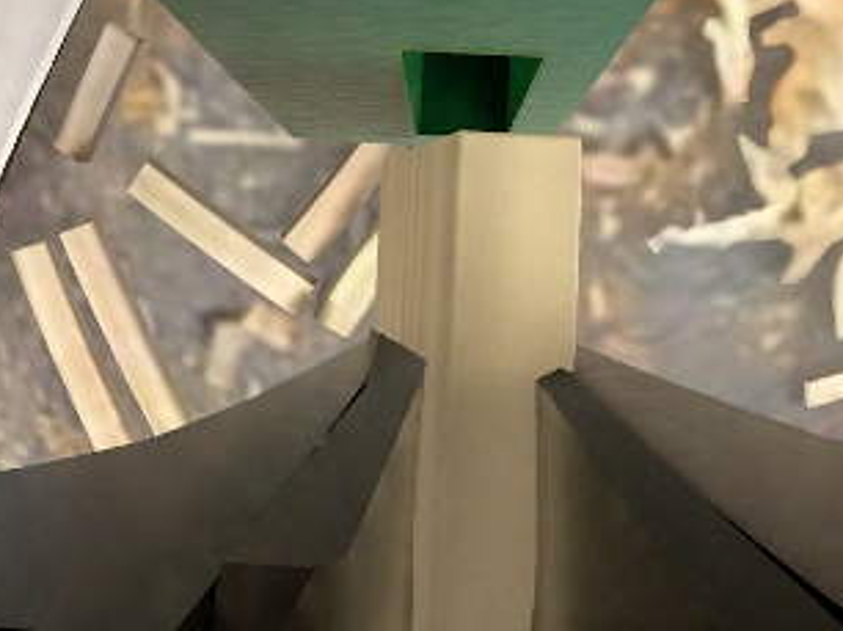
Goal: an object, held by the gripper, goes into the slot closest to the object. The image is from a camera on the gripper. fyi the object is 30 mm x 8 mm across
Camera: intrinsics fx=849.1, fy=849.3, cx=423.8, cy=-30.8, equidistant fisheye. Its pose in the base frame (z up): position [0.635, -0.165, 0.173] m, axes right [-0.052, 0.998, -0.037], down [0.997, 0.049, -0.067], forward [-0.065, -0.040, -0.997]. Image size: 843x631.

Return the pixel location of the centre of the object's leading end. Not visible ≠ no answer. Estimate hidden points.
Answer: (462, 149)

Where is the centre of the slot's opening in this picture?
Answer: (465, 104)

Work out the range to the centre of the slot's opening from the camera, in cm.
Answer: 6.7 cm

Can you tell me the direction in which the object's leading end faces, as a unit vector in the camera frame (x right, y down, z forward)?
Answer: [0.05, -0.96, 0.28]

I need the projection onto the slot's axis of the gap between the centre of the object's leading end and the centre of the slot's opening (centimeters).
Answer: 0.36

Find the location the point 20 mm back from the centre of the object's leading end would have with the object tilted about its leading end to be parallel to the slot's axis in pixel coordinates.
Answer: (447, 408)

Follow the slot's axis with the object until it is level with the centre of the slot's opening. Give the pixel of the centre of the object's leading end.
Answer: (464, 104)

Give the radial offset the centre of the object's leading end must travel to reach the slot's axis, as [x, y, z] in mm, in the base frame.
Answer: [0.1, 0.1, -0.2]

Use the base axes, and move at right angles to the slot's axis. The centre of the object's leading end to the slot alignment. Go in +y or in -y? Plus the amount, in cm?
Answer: 0.01 cm +y

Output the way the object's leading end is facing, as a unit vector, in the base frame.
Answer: [-0.98, -0.01, -0.22]

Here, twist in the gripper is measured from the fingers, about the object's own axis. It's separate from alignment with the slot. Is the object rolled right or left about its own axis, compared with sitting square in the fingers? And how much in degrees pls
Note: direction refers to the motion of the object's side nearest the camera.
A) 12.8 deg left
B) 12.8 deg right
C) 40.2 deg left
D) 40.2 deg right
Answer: B

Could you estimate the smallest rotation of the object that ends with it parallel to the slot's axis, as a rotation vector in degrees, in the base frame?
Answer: [0, -4, -1]

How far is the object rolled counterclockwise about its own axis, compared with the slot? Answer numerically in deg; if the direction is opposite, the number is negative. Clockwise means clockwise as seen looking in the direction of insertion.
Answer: -12.7

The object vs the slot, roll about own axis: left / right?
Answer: Right

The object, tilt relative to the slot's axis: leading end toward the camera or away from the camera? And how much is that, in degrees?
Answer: 4.3 deg toward
